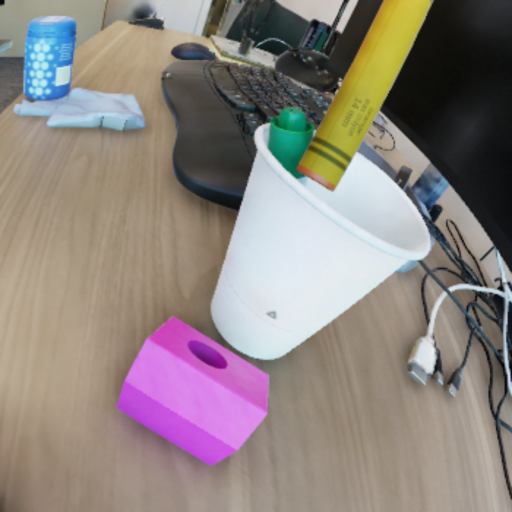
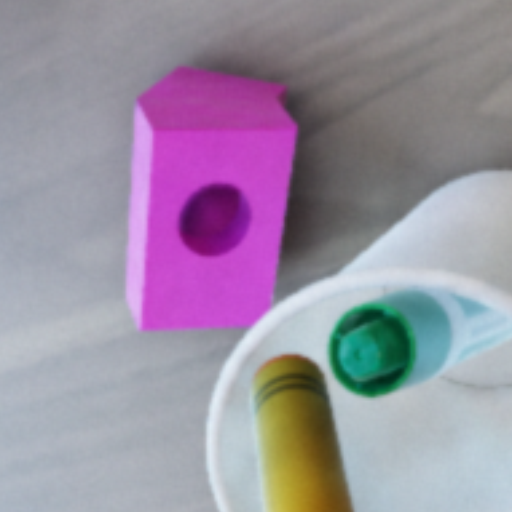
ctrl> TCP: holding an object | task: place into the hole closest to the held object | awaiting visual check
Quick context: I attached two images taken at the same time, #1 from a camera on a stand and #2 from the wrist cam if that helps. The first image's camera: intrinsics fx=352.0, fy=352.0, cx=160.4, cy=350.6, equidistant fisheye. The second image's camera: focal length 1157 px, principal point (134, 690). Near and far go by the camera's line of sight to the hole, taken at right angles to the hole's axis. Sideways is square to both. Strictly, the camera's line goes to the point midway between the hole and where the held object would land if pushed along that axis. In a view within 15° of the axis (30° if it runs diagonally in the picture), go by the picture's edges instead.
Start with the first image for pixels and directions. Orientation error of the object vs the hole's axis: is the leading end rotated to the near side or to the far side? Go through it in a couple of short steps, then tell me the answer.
If it were straight, the object would be seen about 102° from end-on
It's seen about 91° from end-on
Its tail end leans 102 - 91 = 11° to the near side, so its leading end points to the far side
Answer: Far side

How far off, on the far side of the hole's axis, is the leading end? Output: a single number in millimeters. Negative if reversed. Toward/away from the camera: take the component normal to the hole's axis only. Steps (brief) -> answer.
The first image: leading end at (314, 181), hole at (207, 354)
The second image: leading end at (287, 386), hole at (214, 220)
Let g be the gap along the axis, d the offset away from the first image's camera, and s the offset to the right in the first image
s ≈ 1.0 mm
In the first image it looks 73.9 mm out along the axis: 0.93 g + 0.36 d = 73.9
In the second image it looks -3.0 mm across the axis (right is positive): 0.82 d - 0.58 s = -3.0
Solving: g = 80.6 mm, d = -3.0 mm
Answer: -3.0

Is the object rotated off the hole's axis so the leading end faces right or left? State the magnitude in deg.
0°
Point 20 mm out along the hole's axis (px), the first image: (232, 314)
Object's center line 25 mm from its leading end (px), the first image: (345, 124)
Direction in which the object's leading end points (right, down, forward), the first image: [-0.37, 0.72, 0.58]
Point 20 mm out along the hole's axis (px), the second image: (233, 254)
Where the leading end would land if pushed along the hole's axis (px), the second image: (202, 224)
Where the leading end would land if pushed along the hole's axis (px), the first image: (208, 357)
